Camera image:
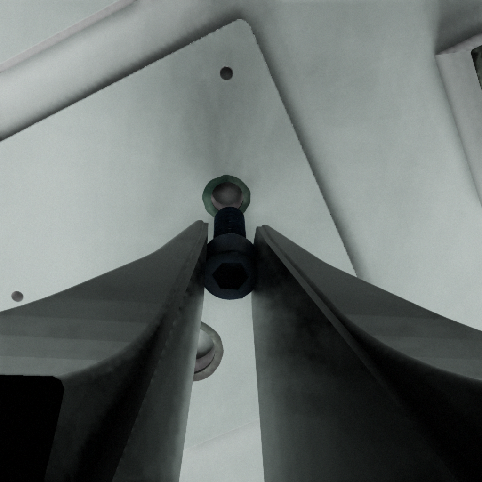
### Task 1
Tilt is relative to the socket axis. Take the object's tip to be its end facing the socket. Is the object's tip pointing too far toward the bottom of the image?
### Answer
No
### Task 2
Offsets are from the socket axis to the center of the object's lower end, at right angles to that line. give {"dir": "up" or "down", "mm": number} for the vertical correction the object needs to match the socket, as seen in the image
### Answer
{"dir": "up", "mm": 4.4}
